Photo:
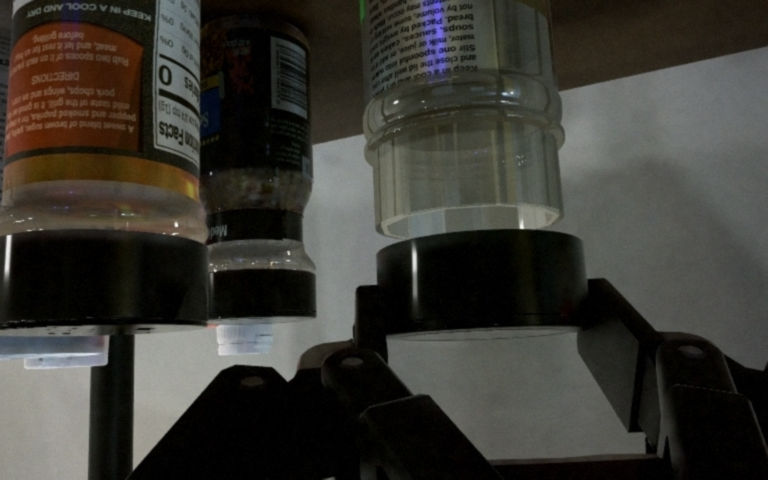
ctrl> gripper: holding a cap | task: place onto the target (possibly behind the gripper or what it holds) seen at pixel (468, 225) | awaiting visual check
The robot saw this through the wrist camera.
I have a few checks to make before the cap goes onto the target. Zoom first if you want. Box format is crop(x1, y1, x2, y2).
crop(310, 120, 660, 470)
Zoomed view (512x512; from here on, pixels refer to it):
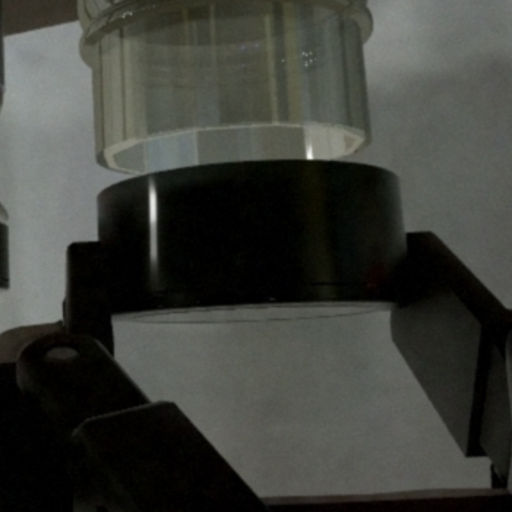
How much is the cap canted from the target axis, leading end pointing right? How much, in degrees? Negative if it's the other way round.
0
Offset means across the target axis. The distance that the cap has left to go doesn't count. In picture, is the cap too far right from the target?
Yes
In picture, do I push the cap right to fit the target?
No
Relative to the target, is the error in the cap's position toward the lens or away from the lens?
Toward the lens
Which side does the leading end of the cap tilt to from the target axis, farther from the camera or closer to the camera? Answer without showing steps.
farther
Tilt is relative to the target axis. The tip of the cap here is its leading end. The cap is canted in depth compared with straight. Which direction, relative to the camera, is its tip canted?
Away from the camera
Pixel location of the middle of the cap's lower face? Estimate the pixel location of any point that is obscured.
(245, 192)
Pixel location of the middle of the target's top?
(231, 154)
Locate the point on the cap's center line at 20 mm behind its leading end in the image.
(252, 302)
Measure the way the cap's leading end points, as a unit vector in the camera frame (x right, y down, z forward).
[-0.03, -0.98, 0.21]
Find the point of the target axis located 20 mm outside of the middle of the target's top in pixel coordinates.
(239, 261)
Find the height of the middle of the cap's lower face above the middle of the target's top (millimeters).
7.7 mm
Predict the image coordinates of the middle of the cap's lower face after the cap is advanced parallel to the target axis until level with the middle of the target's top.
(242, 151)
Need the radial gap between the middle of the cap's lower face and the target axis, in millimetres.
2.9 mm
